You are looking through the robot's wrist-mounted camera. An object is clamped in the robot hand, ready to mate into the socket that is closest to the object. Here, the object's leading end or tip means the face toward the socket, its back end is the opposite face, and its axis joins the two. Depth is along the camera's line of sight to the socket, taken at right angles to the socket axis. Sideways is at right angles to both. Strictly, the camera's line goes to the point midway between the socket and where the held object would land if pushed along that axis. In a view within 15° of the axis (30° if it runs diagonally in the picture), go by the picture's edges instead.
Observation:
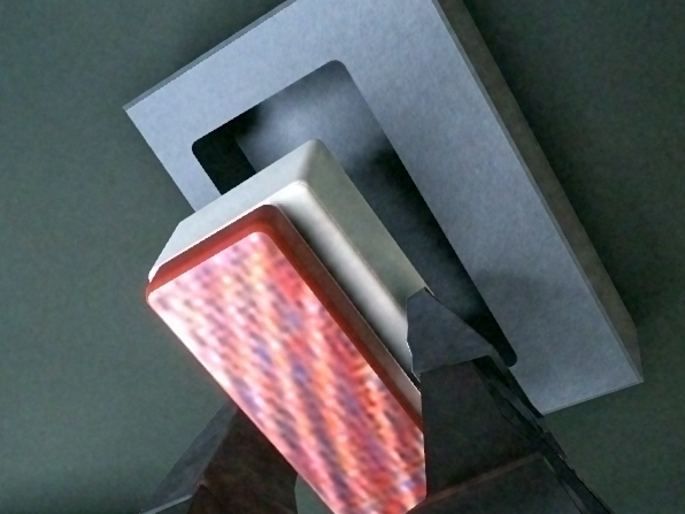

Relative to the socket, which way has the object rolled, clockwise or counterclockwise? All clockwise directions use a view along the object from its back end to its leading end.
Counterclockwise
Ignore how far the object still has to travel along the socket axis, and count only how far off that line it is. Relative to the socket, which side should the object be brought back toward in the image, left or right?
Left
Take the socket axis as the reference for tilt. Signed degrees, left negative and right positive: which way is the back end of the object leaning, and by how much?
+8°
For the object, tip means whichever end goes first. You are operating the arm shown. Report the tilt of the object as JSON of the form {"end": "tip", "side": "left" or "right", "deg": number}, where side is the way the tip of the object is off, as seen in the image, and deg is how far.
{"end": "tip", "side": "left", "deg": 8}
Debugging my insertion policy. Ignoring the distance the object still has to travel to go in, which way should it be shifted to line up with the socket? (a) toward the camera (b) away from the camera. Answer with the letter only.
a
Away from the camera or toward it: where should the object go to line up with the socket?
Toward it
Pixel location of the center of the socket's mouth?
(357, 256)
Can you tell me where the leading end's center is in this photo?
(350, 314)
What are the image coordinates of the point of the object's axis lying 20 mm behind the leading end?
(341, 375)
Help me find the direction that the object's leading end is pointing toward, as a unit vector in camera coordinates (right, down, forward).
[0.08, -0.49, 0.87]
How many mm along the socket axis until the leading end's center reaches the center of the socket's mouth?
8.7 mm
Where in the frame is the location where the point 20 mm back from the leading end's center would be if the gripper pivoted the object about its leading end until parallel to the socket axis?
(325, 371)
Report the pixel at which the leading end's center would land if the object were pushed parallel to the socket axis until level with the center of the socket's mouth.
(360, 293)
